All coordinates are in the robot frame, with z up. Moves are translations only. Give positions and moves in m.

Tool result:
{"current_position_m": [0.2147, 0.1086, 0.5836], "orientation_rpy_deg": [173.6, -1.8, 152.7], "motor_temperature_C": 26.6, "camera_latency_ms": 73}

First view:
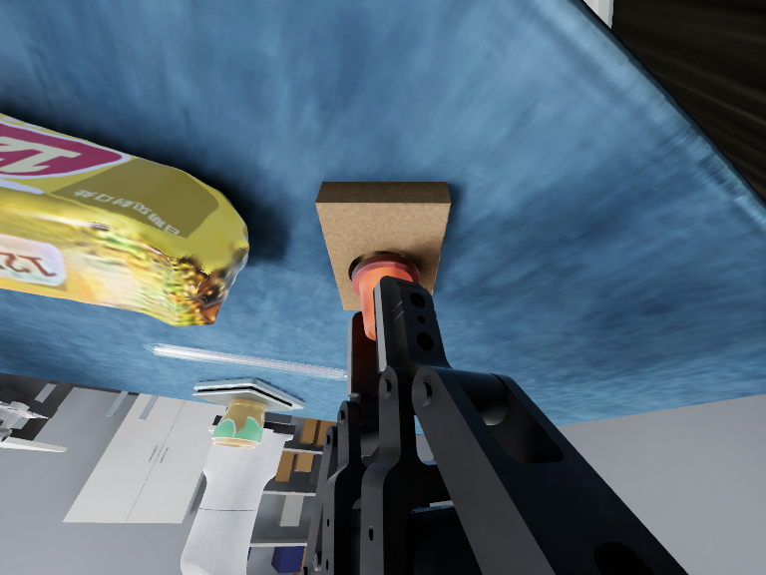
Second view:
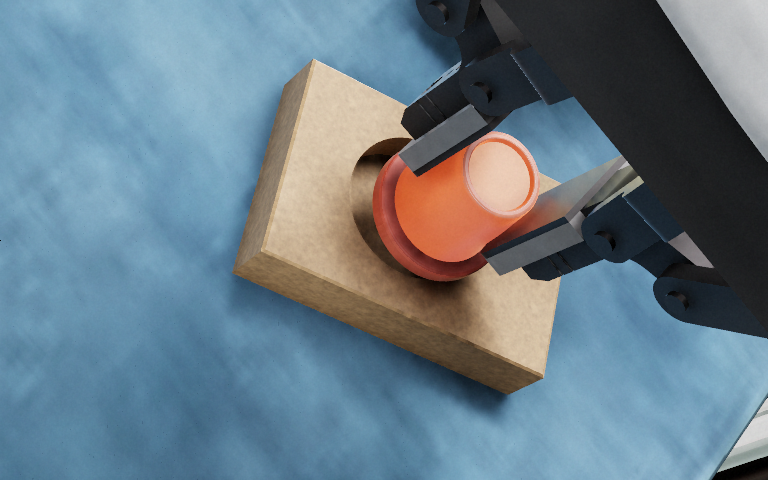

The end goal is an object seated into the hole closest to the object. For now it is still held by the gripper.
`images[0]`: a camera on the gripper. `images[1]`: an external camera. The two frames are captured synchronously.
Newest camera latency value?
73 ms

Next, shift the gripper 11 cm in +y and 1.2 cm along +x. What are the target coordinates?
[0.2267, 0.2186, 0.5836]

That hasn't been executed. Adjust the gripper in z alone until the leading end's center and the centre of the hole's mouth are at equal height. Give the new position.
[0.2147, 0.1086, 0.5800]
